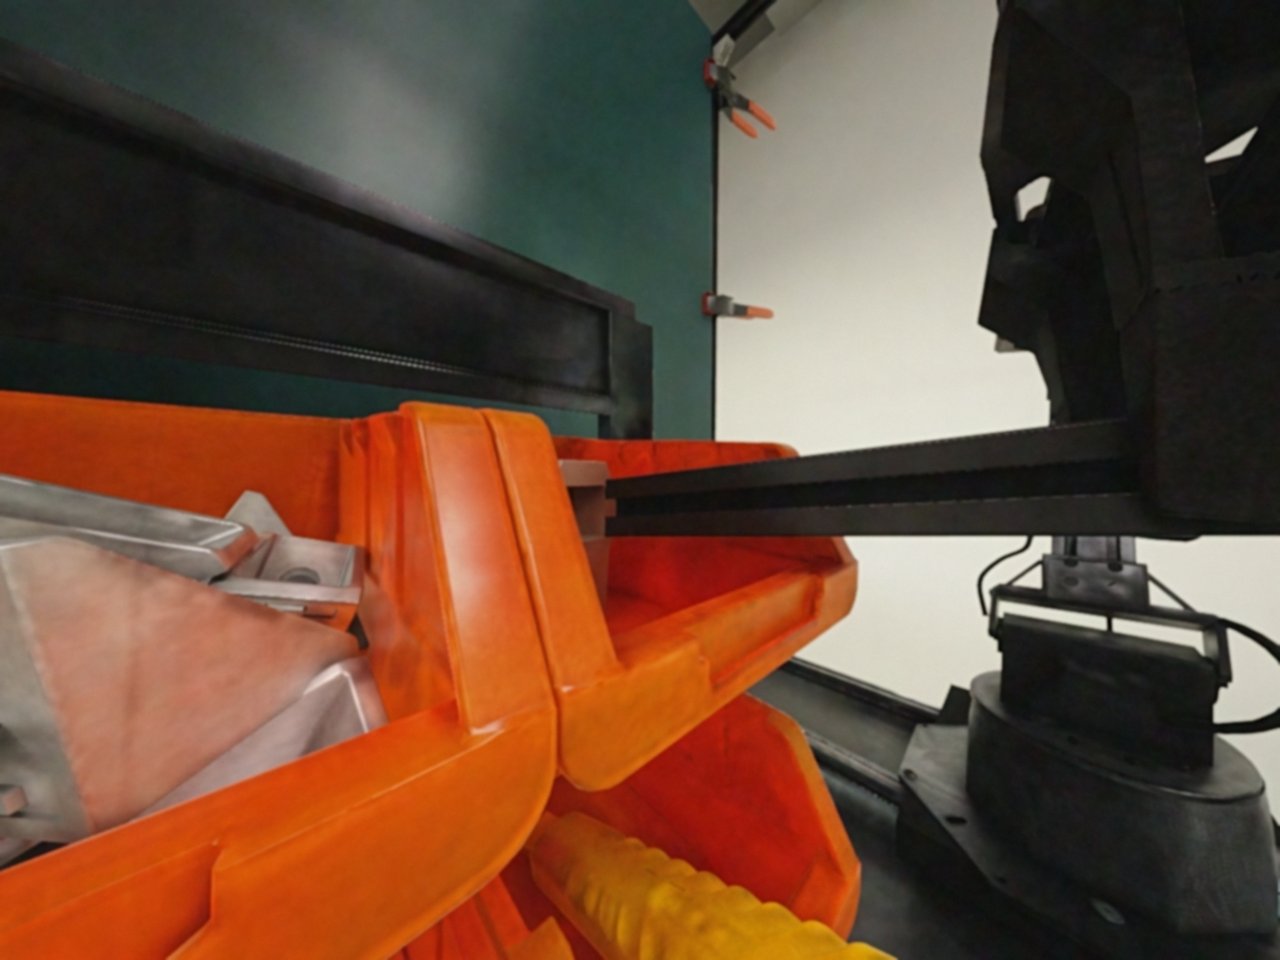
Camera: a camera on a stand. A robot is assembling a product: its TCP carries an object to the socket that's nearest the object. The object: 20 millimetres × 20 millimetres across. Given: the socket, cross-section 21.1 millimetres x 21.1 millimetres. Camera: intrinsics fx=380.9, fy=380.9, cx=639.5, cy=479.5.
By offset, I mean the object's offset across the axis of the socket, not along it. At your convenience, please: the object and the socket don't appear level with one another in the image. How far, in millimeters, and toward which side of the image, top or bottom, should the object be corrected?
Toward the bottom, 3 mm
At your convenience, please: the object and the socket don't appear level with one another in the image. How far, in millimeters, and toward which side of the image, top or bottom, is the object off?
Toward the top, 3 mm
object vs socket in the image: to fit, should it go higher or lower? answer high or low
low
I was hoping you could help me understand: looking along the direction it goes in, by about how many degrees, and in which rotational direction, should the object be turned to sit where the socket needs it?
7.4° counterclockwise
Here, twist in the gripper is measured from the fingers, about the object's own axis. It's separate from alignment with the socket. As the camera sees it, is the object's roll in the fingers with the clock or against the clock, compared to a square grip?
against the clock
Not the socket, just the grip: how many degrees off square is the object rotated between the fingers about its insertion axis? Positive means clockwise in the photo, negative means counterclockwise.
-8.9°
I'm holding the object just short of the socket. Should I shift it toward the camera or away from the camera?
I should shift it toward the camera.
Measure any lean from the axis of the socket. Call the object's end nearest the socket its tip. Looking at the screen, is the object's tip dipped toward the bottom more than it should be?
Yes
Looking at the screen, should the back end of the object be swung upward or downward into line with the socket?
downward
